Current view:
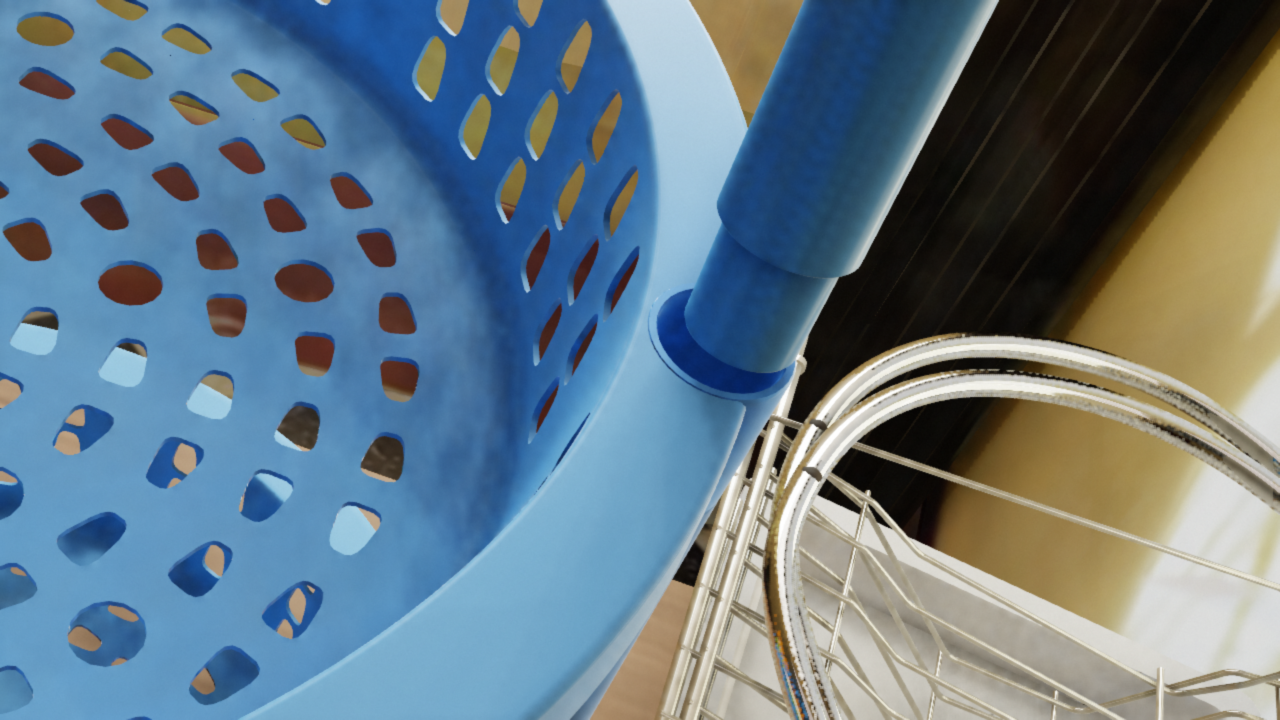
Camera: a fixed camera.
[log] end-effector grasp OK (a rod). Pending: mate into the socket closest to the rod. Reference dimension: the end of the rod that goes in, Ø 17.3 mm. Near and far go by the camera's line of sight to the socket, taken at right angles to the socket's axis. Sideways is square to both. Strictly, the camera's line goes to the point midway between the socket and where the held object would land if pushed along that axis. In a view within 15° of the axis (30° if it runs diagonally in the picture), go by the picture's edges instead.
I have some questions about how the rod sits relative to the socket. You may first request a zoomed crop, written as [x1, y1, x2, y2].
[500, 20, 980, 500]
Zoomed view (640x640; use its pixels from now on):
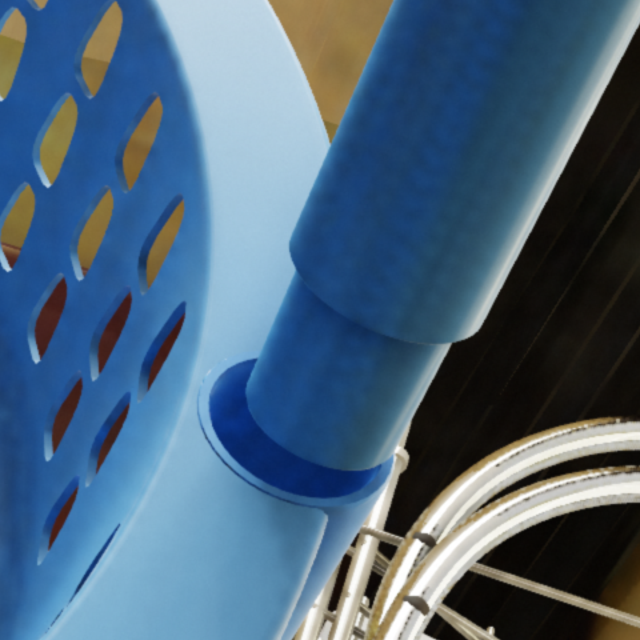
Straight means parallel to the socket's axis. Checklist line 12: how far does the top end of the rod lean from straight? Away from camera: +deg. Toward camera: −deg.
10°
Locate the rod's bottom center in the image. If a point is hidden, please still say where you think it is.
(319, 420)
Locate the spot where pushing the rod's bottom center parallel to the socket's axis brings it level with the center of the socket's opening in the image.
(312, 432)
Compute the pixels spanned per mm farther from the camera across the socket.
6.3
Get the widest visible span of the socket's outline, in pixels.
182
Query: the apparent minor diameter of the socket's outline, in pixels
122
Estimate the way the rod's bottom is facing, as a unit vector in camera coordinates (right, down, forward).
[-0.33, 0.76, 0.56]
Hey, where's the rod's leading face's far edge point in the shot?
(338, 383)
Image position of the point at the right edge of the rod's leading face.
(392, 455)
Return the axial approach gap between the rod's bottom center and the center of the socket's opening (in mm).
2.0
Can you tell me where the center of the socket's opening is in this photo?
(297, 425)
